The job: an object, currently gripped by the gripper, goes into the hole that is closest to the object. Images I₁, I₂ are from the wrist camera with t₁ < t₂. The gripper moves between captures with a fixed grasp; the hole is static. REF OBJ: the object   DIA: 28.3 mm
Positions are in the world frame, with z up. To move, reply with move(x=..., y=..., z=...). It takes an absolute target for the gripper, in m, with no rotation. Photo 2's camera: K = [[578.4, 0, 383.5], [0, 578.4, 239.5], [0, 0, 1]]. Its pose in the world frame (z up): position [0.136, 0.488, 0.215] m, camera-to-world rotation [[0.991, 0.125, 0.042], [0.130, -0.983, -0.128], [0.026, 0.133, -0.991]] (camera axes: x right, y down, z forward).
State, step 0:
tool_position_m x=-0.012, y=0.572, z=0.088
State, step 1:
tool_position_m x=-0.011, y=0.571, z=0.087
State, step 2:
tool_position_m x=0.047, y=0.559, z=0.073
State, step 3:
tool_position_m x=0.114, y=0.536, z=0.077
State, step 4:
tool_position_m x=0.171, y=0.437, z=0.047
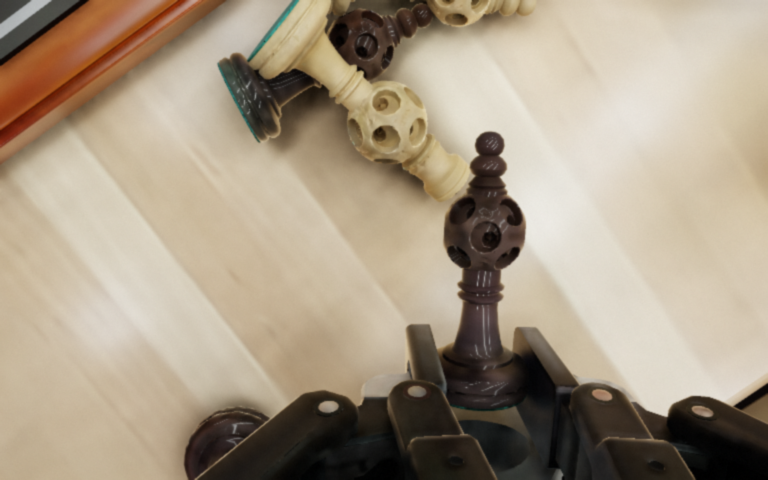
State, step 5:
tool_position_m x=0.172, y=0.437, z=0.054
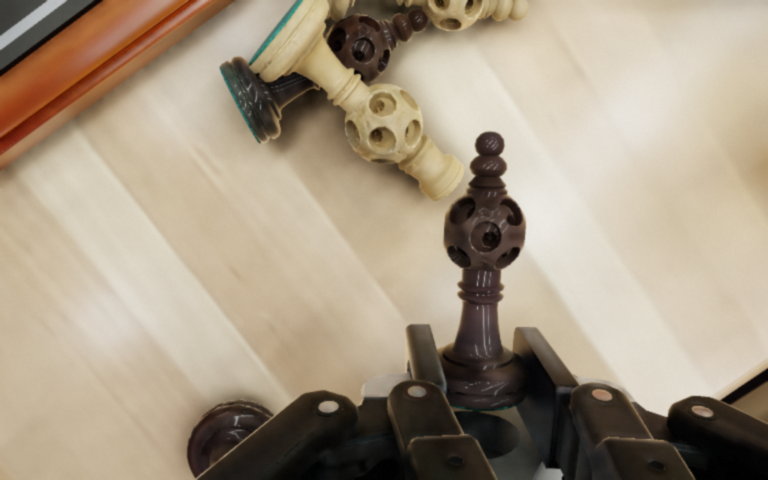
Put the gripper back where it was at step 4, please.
move(x=0.171, y=0.437, z=0.047)
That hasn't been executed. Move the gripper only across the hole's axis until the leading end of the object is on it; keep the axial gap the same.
move(x=0.169, y=0.437, z=0.053)
